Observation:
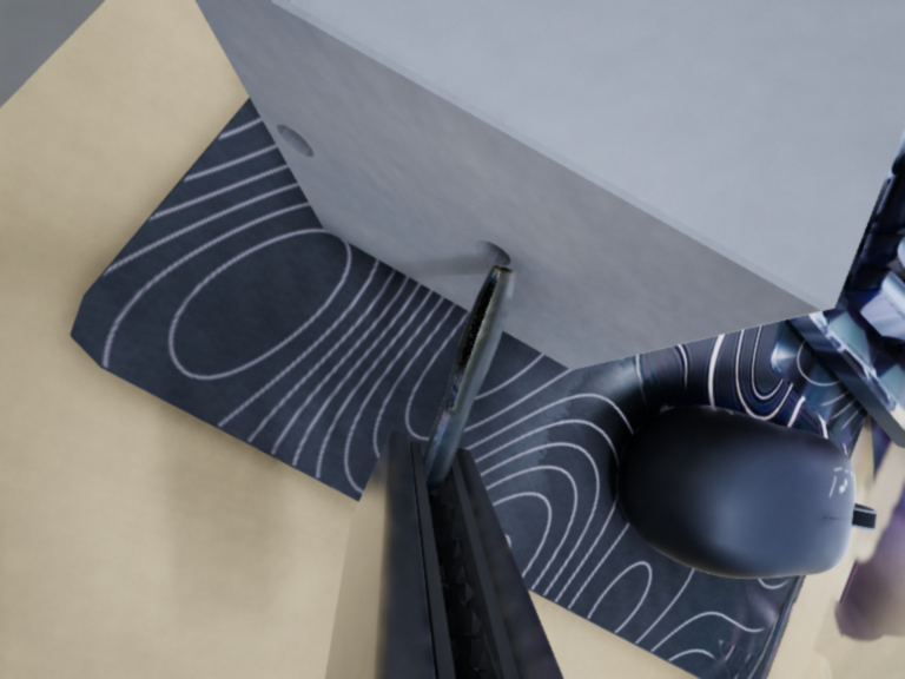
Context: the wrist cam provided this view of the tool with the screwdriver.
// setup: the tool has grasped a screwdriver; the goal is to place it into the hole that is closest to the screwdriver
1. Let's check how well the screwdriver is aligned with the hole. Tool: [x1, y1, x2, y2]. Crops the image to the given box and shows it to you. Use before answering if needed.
[330, 160, 580, 410]
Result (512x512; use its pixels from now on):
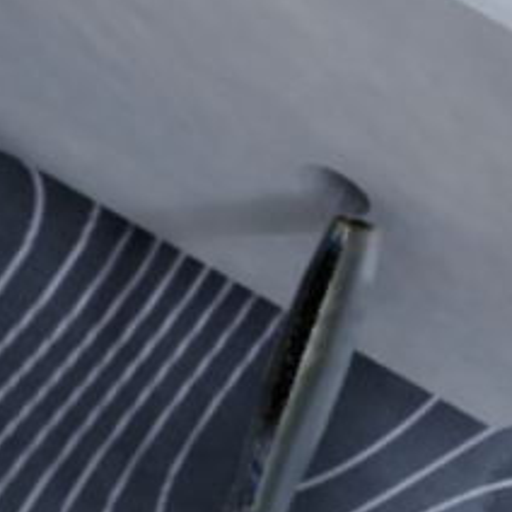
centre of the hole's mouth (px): (333, 190)
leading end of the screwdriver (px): (358, 223)
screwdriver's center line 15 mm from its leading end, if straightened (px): (279, 361)
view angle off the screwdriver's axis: 82 degrees

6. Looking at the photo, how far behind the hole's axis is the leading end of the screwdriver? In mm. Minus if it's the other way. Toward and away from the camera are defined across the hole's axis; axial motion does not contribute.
-0.8

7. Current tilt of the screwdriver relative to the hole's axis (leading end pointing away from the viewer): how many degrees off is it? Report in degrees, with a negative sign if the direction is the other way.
-14

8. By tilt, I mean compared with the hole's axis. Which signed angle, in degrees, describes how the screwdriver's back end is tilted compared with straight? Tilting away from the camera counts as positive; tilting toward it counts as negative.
+14°
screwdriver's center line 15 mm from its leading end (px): (302, 375)
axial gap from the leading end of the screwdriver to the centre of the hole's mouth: 2.0 mm
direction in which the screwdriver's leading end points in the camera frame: [0.34, -0.94, -0.06]

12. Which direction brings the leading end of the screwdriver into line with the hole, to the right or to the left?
left

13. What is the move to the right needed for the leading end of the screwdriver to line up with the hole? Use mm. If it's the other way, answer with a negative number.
-3.6
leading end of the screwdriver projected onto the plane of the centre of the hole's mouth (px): (368, 206)
